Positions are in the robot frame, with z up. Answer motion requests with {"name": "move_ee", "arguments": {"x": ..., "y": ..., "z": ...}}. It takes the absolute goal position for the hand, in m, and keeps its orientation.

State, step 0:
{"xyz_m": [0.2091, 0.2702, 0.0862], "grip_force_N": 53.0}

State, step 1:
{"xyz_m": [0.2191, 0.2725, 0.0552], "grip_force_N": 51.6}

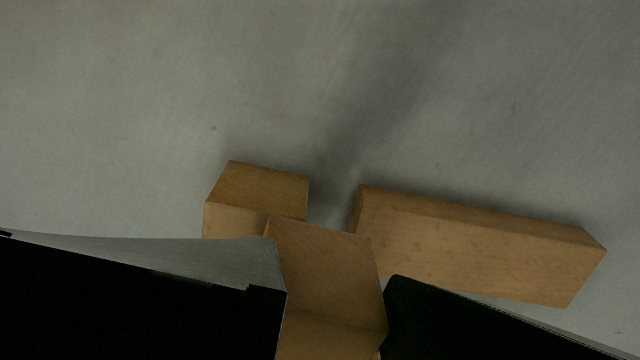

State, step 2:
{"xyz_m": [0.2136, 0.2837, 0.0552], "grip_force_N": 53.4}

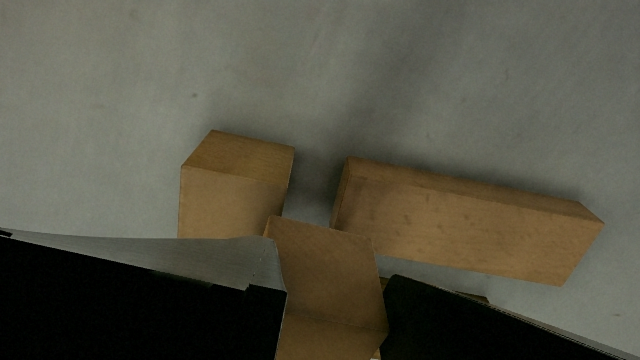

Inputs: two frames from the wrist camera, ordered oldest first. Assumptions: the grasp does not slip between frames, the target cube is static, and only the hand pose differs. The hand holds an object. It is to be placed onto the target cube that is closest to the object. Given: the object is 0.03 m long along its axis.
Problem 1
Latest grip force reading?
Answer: 53.4 N

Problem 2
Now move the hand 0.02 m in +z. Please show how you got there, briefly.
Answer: Now at [0.2136, 0.2837, 0.0552]
Move by [0.0000, 0.0000, 0.0200]
x: 0.2136 + 0.0000 = 0.2136
y: 0.2837 + 0.0000 = 0.2837
z: 0.0552 + 0.0200 = 0.0752
Final answer: {"name": "move_ee", "arguments": {"x": 0.2136, "y": 0.2837, "z": 0.0752}}
